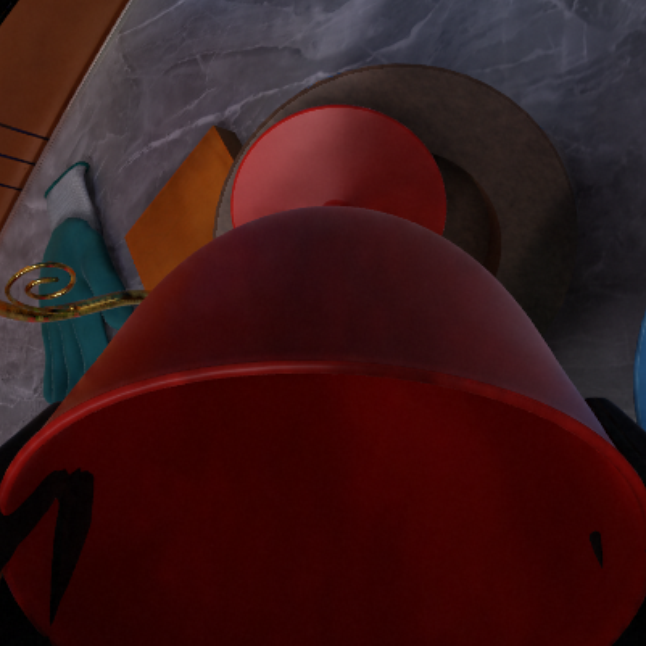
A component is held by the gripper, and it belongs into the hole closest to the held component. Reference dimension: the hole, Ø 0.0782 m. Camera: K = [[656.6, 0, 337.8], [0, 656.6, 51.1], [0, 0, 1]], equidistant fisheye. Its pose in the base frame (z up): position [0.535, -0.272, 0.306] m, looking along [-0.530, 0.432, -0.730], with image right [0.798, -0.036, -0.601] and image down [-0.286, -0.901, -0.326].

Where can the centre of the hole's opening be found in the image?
(399, 251)
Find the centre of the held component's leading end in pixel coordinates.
(338, 210)
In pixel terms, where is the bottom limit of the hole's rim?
(397, 345)
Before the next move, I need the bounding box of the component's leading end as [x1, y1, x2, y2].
[231, 104, 445, 305]
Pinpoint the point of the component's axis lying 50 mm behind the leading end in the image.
(336, 267)
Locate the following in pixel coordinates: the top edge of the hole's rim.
(401, 149)
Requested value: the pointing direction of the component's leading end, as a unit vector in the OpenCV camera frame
[0.01, -0.08, 1.00]
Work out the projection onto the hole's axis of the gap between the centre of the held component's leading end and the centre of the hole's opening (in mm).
14.8 mm
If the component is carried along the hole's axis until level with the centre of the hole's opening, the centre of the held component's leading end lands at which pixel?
(338, 201)
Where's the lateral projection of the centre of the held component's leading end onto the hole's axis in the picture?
(403, 263)
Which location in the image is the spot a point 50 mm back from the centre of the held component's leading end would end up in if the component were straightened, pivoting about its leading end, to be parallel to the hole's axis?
(337, 251)
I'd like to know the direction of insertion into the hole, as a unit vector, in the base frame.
[-0.53, 0.42, -0.74]
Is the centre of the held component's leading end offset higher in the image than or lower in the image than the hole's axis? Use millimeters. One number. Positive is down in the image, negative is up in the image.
-19.7
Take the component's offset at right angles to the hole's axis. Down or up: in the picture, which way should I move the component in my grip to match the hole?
down
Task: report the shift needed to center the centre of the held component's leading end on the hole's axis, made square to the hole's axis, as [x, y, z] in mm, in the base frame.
[12.8, -18.7, -19.9]
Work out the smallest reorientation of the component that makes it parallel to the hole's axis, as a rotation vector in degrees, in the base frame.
[-4, 1, 3]
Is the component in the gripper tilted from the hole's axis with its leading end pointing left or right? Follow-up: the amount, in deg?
0°
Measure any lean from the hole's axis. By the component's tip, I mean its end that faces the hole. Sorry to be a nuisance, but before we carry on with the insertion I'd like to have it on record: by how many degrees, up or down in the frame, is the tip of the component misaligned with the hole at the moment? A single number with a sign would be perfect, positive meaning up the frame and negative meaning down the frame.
+6°
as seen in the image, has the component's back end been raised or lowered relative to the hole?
it's been lowered.
